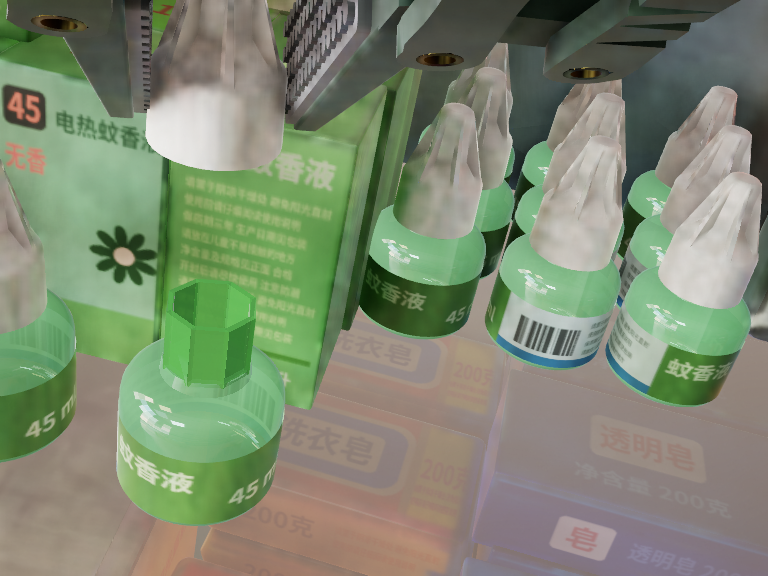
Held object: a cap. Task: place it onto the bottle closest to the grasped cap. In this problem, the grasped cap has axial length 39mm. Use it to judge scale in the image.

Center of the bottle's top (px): (212, 304)
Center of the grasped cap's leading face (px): (214, 139)
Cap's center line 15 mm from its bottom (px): (219, 69)
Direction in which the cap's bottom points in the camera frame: [-0.17, 0.81, 0.56]
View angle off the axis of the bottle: 54.5 degrees
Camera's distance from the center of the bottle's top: 21.3 cm
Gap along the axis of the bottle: 42.4 mm
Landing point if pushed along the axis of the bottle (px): (200, 309)
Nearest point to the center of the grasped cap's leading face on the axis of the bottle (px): (227, 136)
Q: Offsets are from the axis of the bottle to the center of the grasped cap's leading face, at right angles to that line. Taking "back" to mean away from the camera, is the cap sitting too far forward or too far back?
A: too far forward
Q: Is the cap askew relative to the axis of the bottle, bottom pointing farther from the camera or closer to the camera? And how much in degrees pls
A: 1.0 degrees farther
